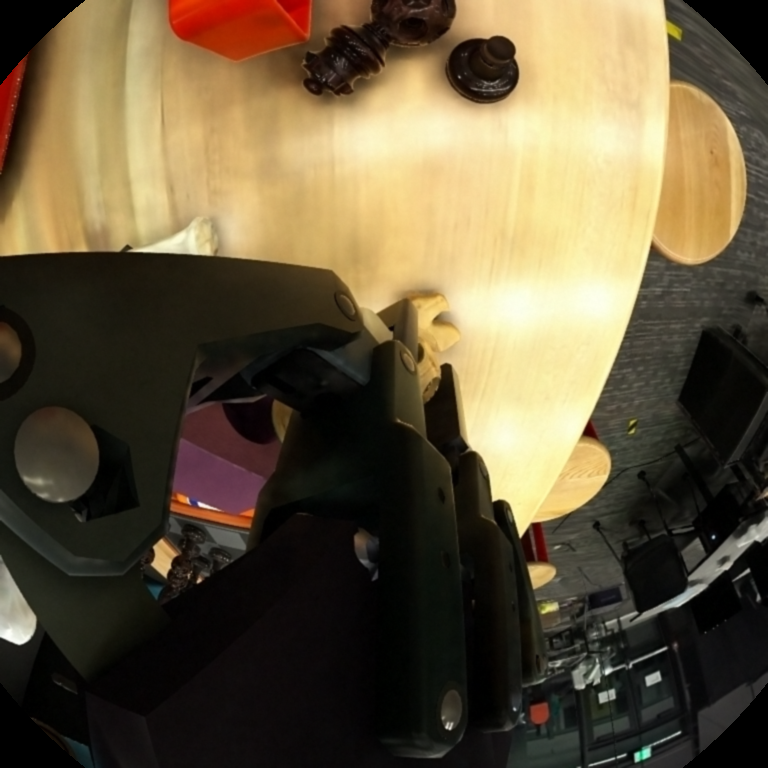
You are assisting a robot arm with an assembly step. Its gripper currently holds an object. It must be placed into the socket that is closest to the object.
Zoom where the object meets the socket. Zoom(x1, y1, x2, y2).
zoom(110, 260, 470, 620)
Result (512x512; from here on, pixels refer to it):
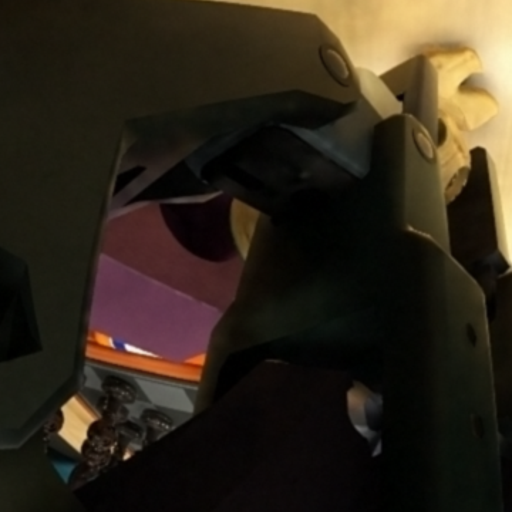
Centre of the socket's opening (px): (207, 208)
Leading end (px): (270, 241)
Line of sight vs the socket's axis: 47 degrees
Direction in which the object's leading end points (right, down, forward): [-0.83, 0.47, 0.31]
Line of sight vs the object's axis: 56 degrees

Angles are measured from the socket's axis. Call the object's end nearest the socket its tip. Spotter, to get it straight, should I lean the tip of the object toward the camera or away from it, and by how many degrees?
Away from the camera, 4°

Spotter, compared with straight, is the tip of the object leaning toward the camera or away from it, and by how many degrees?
Toward the camera, 4°

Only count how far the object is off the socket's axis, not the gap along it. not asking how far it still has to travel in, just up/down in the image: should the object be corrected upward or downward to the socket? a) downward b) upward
b
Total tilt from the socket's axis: 4 degrees
